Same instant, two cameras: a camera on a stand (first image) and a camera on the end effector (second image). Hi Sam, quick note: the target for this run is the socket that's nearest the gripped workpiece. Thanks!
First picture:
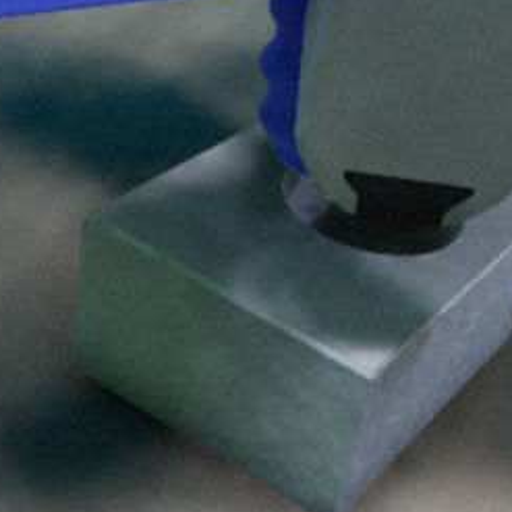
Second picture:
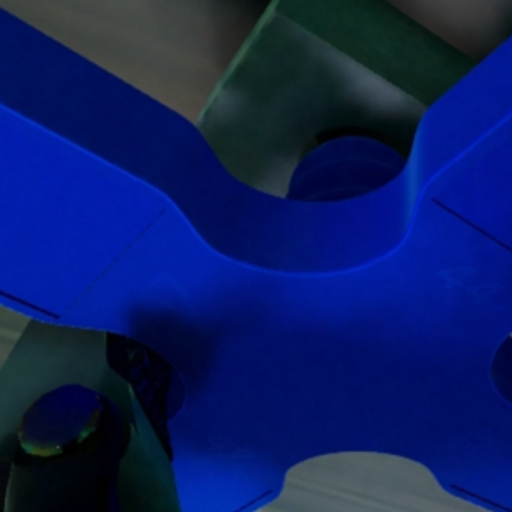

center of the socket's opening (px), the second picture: (359, 174)
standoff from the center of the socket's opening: 4.4 mm
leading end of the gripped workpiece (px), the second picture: (357, 170)
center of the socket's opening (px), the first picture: (374, 200)
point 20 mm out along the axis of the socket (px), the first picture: (412, 49)
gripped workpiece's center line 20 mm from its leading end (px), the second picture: (348, 259)
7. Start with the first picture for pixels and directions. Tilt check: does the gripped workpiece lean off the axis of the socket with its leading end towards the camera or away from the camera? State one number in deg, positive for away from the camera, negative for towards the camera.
-7
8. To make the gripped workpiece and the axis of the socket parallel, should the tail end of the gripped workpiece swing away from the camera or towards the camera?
towards
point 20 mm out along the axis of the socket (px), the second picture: (336, 258)
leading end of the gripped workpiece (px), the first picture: (340, 159)
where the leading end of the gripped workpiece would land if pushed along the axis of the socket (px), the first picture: (332, 190)
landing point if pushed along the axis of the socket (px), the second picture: (361, 154)
